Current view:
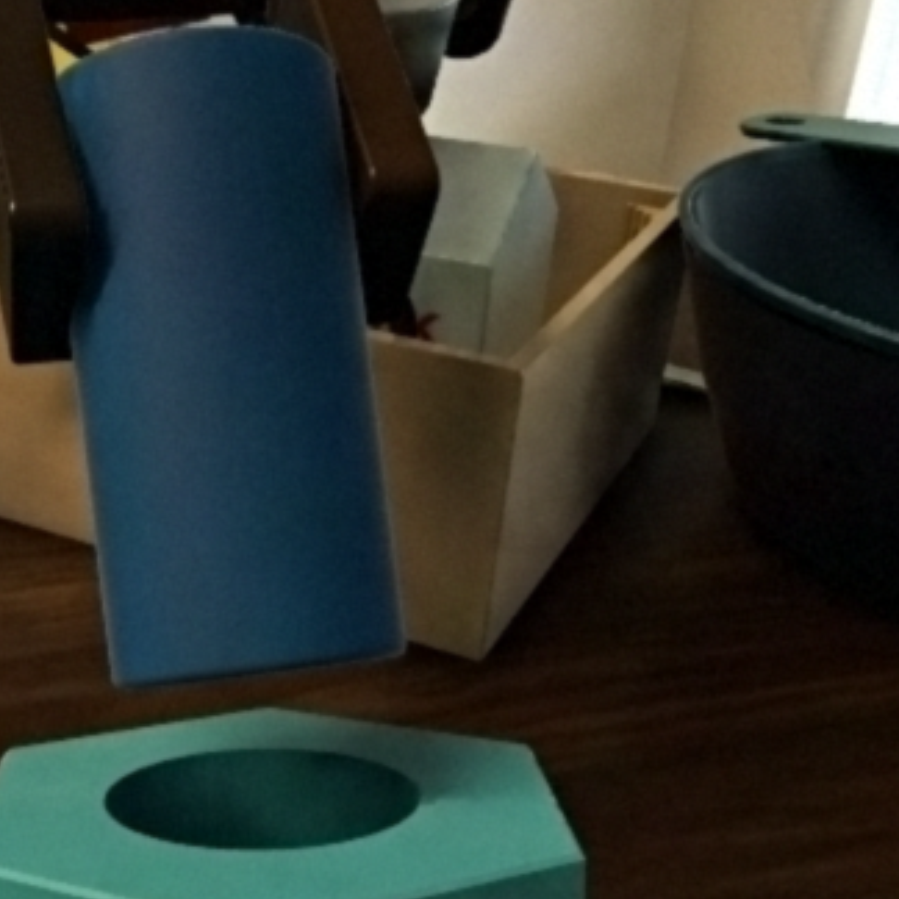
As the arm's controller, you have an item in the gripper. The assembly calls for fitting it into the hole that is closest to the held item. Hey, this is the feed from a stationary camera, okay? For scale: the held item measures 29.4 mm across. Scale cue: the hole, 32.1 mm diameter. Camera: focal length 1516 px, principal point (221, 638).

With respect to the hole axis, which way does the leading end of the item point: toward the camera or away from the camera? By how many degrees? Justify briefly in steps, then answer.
If it were straight, the item would be seen about 76° from end-on
It's seen about 89° from end-on
Its rear end leans 89 - 76 = 13° away from the camera, so its leading end points toward the camera
Answer: 13° toward
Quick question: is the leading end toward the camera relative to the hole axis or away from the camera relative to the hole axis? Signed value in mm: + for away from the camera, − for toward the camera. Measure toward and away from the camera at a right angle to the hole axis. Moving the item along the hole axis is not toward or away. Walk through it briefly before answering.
Leading end at (260, 672), hole at (261, 794)
Gap along the axis ≈ 12.8 mm
Pushed straight in, it lands at (262, 794)
Its miss has a component of 0.6 px toward the camera
Scale that way ≈ 3.15 px/mm
Offset = 0.6 / 3.15 = 0.2 mm
Answer: -0.2
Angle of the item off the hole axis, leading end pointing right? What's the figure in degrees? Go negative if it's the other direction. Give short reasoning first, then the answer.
Leading end at (260, 672)
50 mm back along its center line: (198, 177)
If it were straight, that would be at (250, 148)
The difference has a component of 54.3 px left
At about 10.37 px/mm, that's 54.3 / 10.37 = 5.2 mm
Its rear end leans asin(5.2 / 50) = 6° that way, so its leading end points right
Answer: 6
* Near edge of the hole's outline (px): (262, 850)
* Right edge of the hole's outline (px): (419, 791)
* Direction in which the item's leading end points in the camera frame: [0.12, 0.99, -0.01]
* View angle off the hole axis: 71°
